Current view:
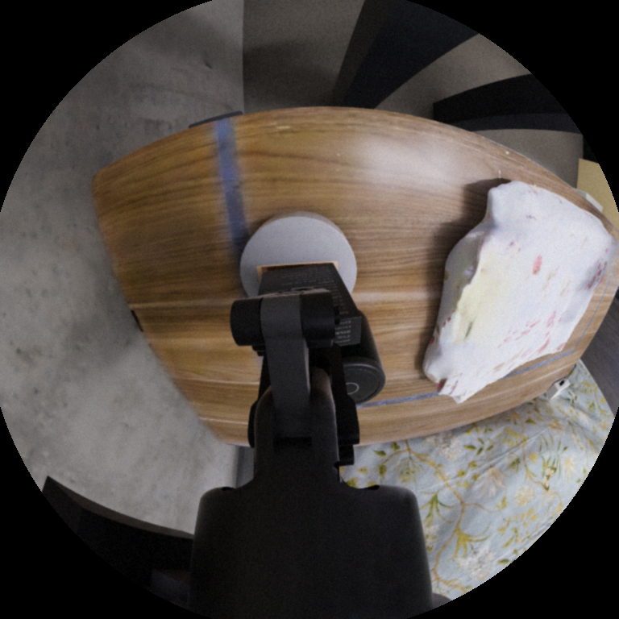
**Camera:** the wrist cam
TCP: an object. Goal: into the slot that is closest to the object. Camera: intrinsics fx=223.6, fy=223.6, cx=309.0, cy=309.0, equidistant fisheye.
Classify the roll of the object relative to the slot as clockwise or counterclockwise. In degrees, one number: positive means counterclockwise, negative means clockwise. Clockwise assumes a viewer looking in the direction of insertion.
2
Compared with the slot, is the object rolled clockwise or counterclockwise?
Counterclockwise
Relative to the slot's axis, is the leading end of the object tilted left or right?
Left
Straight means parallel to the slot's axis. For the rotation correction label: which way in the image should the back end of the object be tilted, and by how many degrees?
Left, 5°
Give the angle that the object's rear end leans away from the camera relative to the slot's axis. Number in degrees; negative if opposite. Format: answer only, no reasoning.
-3
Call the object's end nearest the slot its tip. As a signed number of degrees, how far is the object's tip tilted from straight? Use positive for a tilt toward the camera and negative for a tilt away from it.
-3°
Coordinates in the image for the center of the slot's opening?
(297, 275)
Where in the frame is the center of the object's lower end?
(299, 277)
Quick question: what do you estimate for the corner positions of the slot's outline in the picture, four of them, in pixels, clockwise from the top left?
(261, 267), (333, 262), (333, 284), (264, 288)
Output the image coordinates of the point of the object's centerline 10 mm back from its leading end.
(299, 282)
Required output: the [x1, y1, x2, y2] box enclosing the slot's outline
[261, 262, 333, 288]
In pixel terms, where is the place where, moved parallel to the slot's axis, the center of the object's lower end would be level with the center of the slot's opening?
(299, 275)
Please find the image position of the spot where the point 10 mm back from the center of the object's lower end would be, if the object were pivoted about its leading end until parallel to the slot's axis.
(298, 282)
